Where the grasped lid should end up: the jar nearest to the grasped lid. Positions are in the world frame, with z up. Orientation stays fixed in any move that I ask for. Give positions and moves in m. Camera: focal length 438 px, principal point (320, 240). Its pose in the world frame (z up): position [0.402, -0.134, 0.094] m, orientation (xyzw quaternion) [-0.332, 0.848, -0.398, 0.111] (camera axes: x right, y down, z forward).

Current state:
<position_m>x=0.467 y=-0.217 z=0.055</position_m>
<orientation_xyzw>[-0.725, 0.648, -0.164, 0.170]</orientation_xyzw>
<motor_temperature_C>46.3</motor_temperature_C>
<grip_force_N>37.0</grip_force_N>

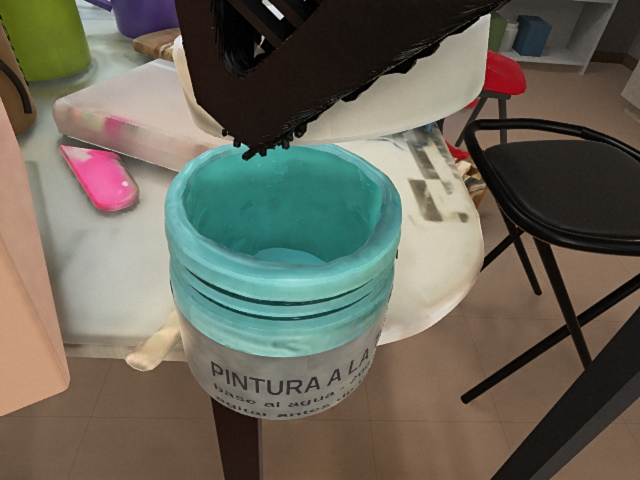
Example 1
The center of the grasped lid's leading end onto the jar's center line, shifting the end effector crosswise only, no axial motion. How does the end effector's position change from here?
x=0.007 y=0.007 z=0.000

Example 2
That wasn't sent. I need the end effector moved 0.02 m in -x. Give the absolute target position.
x=0.447 y=-0.217 z=0.055
